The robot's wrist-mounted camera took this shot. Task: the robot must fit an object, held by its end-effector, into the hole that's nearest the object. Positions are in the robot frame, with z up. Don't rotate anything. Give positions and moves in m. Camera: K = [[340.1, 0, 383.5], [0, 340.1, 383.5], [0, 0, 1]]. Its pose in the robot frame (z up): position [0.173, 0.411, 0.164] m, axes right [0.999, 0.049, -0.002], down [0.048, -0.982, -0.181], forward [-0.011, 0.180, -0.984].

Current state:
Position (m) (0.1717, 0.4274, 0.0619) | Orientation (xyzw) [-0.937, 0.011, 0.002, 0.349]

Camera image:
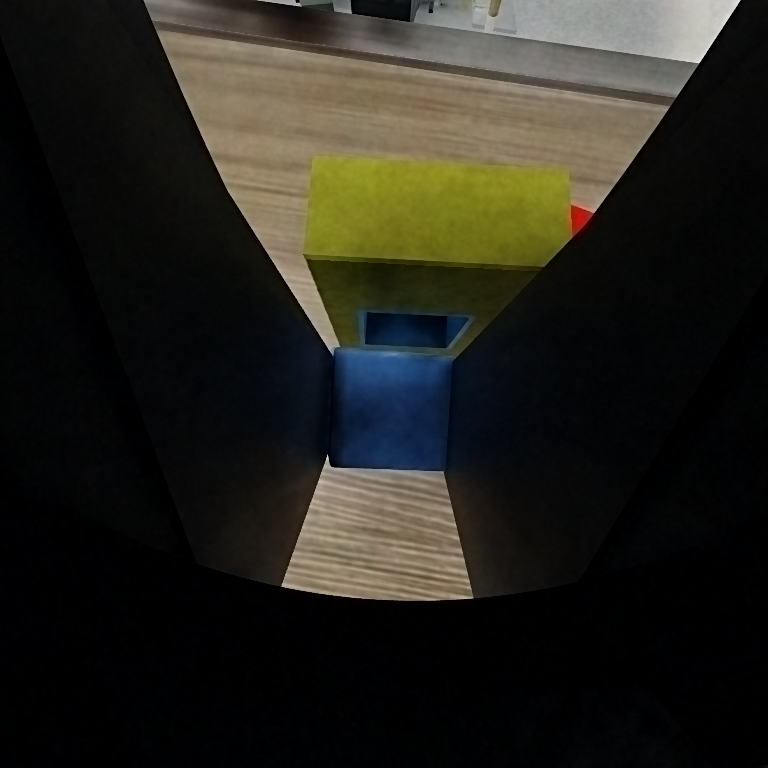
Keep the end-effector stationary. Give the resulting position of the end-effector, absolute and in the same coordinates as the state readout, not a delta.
(0.1717, 0.4274, 0.0619)
